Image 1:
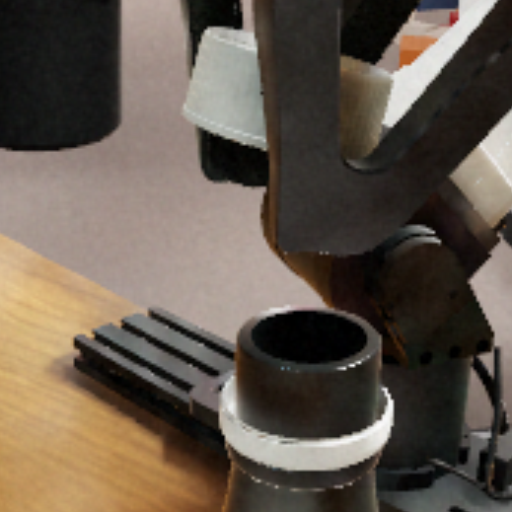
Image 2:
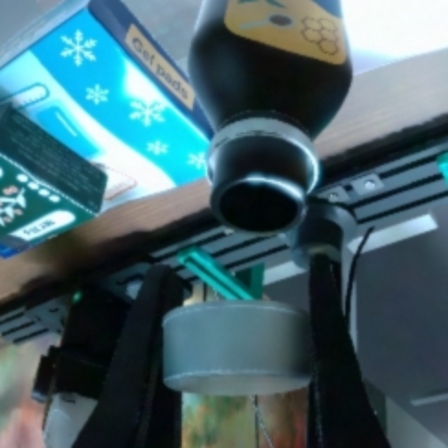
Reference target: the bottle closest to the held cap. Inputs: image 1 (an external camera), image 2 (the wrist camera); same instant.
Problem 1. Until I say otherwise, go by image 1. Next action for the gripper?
Tilt the held cap's rear end 12° to the left and 8° nearer to the camera, pivoting on its leading end. Shift the held cap 6.2 mm to the right and 3.7 mm further from the camera. Then push it straight on.
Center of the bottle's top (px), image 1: (308, 335)
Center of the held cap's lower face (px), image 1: (278, 136)
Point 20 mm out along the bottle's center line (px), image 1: (313, 225)
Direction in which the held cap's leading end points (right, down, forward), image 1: [-0.24, 0.94, 0.22]
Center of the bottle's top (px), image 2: (258, 208)
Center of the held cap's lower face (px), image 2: (236, 320)
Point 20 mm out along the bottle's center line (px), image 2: (252, 274)
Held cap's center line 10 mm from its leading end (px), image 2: (237, 368)
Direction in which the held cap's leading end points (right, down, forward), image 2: [-0.02, -0.95, 0.31]
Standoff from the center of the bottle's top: 36.1 mm
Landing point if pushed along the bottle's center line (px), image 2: (249, 189)
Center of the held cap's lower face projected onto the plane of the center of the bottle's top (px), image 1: (271, 344)
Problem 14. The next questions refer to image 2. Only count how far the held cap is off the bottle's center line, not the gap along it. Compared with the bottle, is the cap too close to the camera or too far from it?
Too close
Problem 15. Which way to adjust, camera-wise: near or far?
Far.
